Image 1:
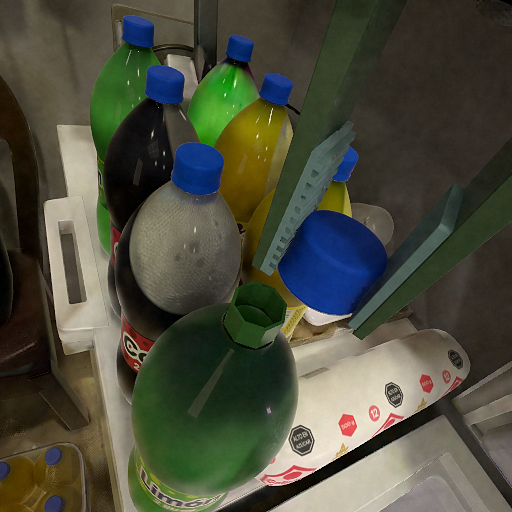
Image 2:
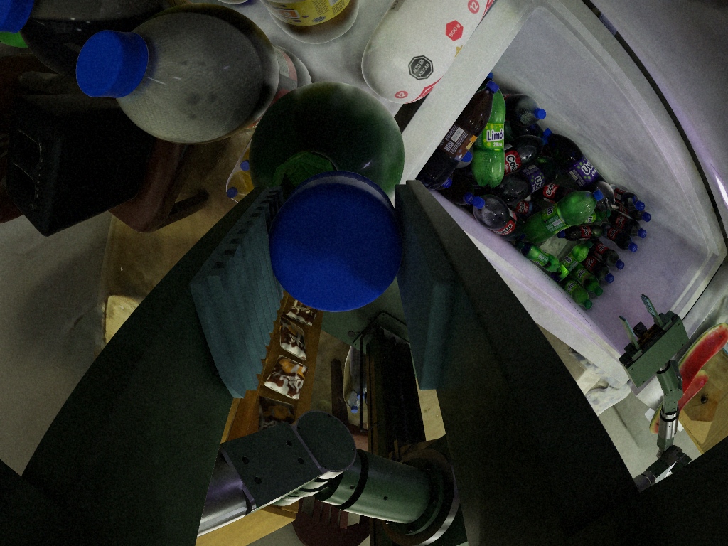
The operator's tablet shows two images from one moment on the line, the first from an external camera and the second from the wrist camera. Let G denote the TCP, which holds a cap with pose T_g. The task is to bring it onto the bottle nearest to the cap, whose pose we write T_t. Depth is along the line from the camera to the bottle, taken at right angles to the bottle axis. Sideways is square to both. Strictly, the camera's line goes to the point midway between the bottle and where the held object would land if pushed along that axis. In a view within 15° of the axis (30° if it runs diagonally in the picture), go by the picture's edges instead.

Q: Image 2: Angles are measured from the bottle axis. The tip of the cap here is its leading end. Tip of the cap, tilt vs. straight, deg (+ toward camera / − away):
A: -5°

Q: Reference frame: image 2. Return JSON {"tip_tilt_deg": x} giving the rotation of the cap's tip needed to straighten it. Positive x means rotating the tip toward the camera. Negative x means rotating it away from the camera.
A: {"tip_tilt_deg": 5}
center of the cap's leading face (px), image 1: (320, 277)
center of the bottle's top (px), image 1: (259, 304)
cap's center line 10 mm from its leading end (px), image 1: (334, 257)
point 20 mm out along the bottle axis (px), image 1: (274, 274)
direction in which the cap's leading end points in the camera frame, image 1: [-0.33, 0.69, 0.64]
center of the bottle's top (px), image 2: (301, 191)
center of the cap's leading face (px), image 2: (338, 230)
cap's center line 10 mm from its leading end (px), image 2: (335, 241)
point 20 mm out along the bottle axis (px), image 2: (290, 207)
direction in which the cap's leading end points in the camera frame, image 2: [-0.03, -0.39, 0.92]
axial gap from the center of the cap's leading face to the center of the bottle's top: 34 mm
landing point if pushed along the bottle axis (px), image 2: (344, 197)
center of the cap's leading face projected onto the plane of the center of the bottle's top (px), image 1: (286, 330)
